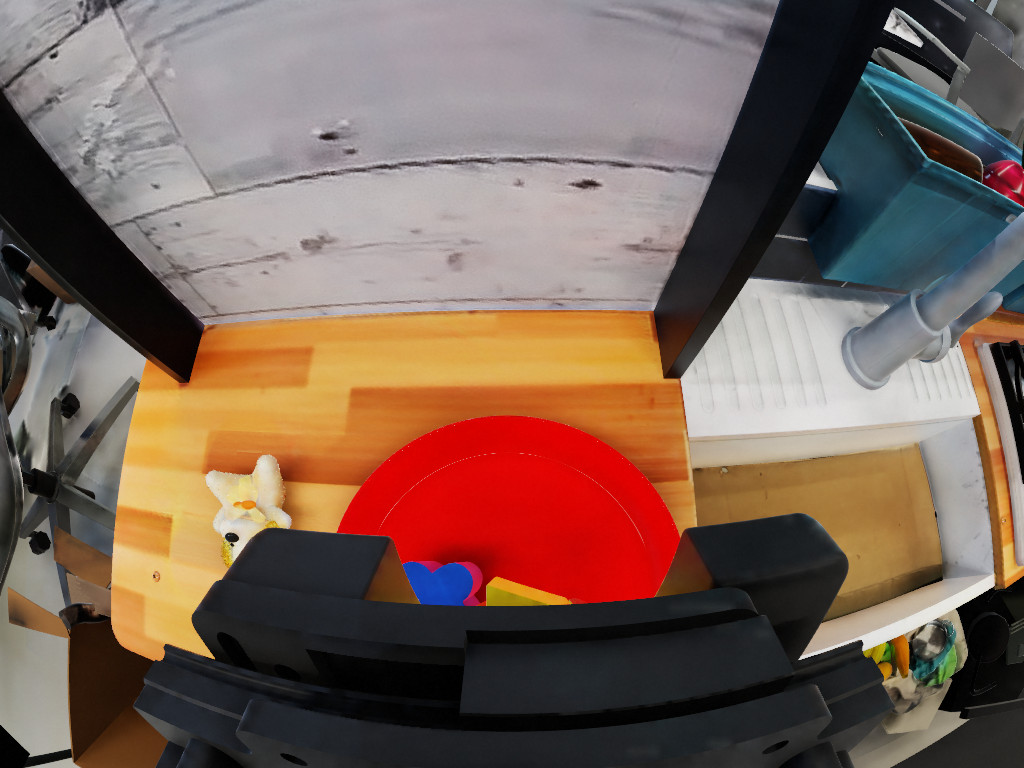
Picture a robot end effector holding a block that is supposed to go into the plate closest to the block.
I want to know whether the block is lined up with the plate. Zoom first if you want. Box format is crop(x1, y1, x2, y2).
crop(140, 148, 760, 768)
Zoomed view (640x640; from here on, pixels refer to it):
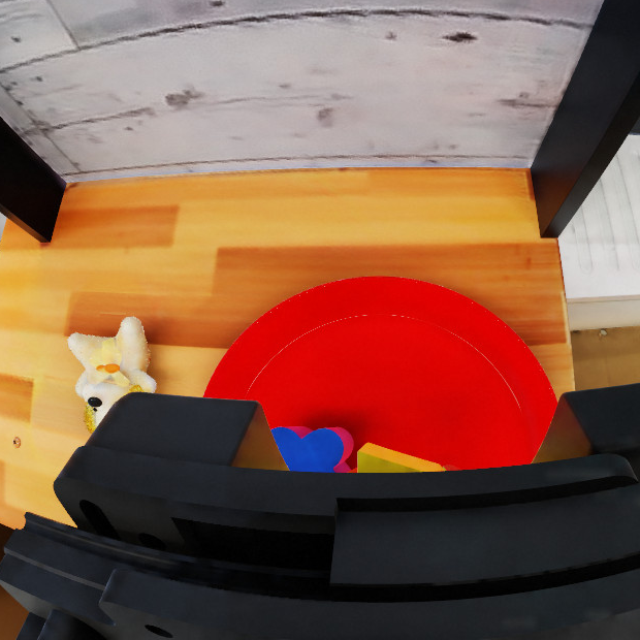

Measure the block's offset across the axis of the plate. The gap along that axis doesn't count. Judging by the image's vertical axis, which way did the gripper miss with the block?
Down

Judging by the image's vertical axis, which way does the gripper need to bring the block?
Up

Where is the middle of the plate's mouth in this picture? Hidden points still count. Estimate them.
[377, 461]

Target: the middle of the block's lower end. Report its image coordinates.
[404, 503]

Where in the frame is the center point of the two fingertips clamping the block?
[401, 475]

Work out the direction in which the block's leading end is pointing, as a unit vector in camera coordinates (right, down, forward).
[0.03, 0.36, 0.93]

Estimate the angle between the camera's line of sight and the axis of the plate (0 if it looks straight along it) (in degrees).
5

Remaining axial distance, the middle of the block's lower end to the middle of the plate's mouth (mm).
Can't tell exactly when looking along the axis: probably 31 to 54 mm. A look from the side would settle it.
